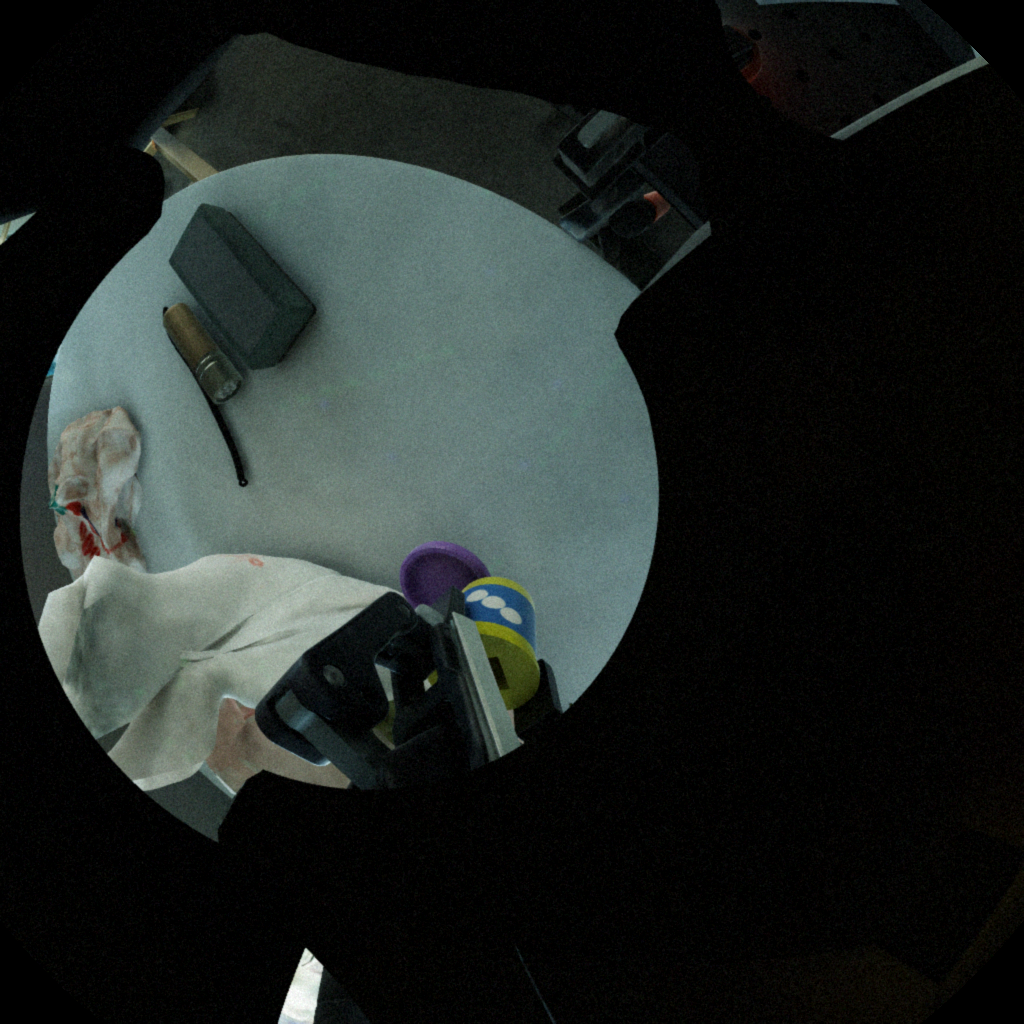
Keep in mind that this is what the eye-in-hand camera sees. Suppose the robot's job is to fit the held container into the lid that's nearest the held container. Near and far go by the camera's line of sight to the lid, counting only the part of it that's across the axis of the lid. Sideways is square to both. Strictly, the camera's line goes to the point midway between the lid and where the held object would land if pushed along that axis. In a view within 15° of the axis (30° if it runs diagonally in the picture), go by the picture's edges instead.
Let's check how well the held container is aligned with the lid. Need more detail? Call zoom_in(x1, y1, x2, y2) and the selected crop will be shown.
zoom_in(350, 460, 650, 760)
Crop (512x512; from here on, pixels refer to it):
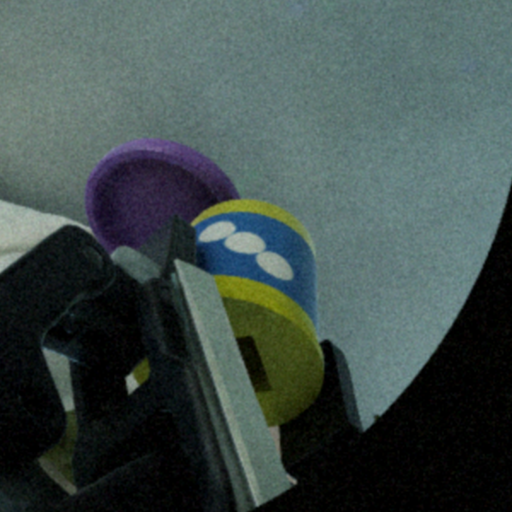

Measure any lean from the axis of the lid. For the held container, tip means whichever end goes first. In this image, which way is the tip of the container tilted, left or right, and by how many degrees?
Left, 8 degrees

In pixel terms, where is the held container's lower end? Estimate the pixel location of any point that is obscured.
[250, 251]

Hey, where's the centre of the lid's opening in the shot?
[159, 221]

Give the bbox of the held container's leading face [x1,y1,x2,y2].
[184, 197, 315, 300]

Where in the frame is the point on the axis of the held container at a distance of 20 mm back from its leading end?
[241, 295]

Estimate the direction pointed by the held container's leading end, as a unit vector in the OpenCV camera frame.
[0.09, -0.41, 0.91]

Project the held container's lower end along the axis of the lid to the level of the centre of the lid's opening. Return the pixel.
[254, 242]
